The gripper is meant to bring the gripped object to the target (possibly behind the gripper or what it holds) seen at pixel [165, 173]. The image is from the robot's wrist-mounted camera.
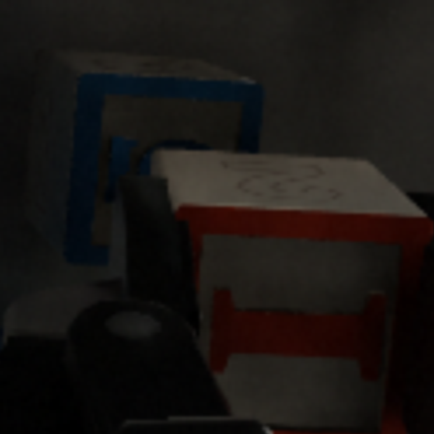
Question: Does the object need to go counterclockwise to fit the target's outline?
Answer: No
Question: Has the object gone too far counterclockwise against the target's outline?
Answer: Yes
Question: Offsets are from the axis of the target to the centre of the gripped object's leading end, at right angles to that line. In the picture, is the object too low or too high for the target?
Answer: It's too low in the picture.
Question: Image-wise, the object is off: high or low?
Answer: Low
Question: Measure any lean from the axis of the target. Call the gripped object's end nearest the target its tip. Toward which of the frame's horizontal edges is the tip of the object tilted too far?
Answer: Toward the top edge
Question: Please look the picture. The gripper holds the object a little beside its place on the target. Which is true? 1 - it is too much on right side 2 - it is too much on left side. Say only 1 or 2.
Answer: 1
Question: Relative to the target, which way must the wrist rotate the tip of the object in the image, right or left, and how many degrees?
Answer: Left, 12 degrees
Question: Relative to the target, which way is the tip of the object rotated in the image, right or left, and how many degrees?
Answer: Right, 12 degrees
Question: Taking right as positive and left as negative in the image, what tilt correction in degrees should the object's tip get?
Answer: -12°
